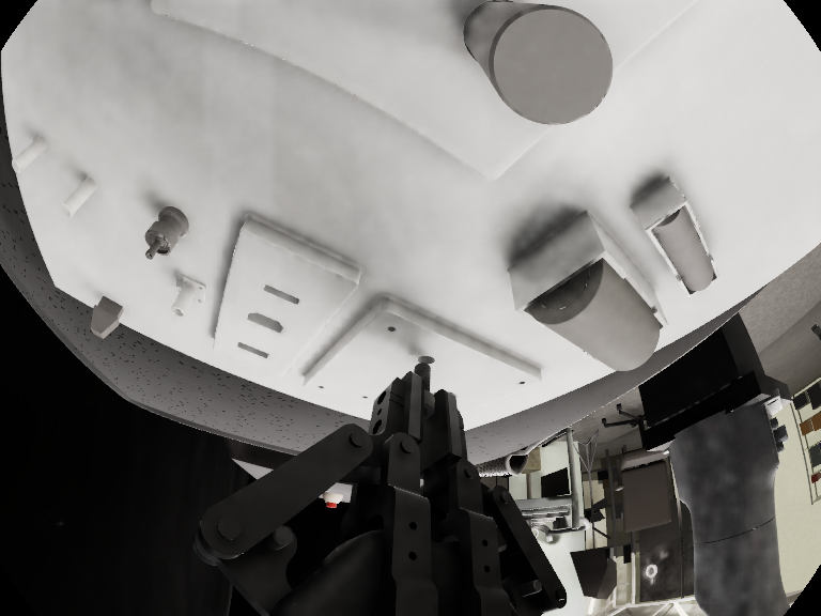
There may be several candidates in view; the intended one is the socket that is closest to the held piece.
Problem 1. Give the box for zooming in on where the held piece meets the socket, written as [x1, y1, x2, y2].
[350, 320, 460, 430]
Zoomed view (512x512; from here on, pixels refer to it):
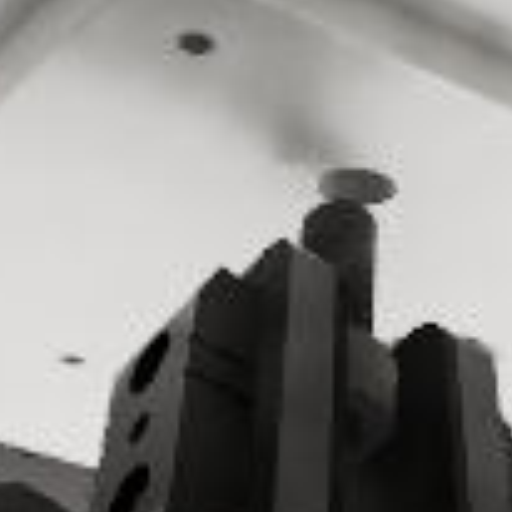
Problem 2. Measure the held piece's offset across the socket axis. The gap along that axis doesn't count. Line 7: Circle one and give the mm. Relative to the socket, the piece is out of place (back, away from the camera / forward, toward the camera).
Forward, toward the camera, 2.7 mm
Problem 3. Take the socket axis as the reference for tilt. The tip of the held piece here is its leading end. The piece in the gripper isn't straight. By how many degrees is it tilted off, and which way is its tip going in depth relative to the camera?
19.8°, tip away from the camera
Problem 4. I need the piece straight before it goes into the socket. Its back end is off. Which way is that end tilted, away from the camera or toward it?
Toward the camera.
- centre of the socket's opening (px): (355, 188)
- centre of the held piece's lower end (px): (339, 225)
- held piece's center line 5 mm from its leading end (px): (337, 257)
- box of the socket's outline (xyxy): [315, 168, 395, 207]
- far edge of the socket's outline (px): (354, 207)
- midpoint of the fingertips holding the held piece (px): (326, 398)
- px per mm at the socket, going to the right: 9.0
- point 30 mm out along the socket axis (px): (342, 443)
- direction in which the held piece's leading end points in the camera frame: [0.07, -0.54, 0.84]
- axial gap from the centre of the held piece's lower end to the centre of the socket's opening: 6.1 mm
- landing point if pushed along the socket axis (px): (342, 176)
